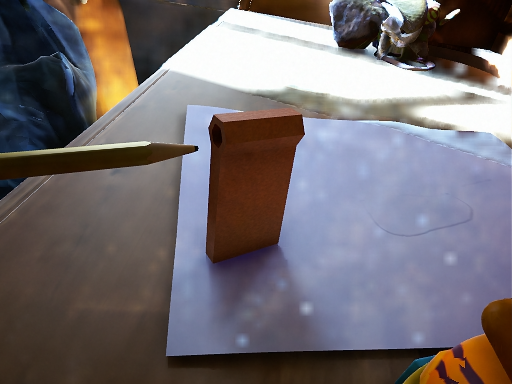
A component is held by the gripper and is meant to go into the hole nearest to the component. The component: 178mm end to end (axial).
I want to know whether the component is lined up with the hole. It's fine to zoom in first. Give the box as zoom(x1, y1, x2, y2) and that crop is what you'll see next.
zoom(100, 70, 240, 210)
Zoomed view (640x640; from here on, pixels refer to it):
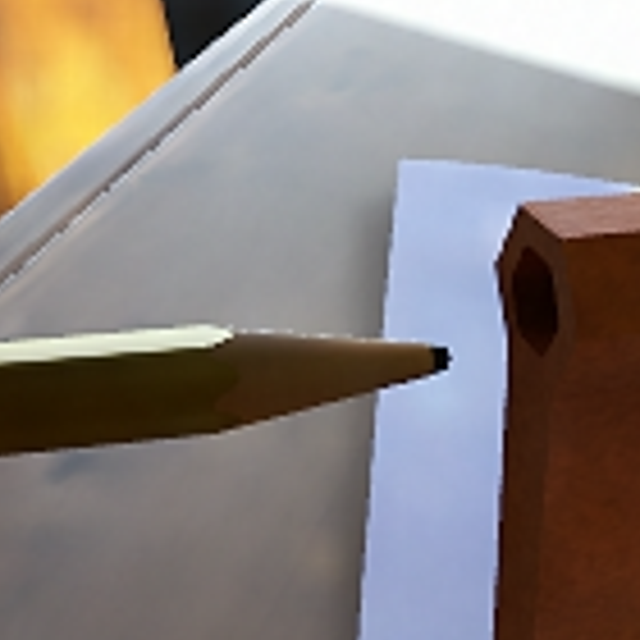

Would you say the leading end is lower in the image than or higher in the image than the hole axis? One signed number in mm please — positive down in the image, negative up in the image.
3.4

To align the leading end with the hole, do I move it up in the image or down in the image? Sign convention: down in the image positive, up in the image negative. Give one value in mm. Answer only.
-3.4

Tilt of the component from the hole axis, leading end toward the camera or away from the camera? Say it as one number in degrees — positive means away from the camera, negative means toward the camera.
-10

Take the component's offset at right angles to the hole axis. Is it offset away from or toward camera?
Toward

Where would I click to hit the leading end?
[451, 357]

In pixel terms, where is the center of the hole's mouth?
[534, 301]

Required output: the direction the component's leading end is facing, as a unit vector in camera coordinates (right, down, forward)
[0.93, -0.13, 0.34]

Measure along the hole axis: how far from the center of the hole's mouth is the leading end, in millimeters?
8.2 mm

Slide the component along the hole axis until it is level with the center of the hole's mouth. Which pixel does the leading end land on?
[551, 344]

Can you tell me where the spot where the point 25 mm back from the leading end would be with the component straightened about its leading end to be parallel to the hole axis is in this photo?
[101, 403]
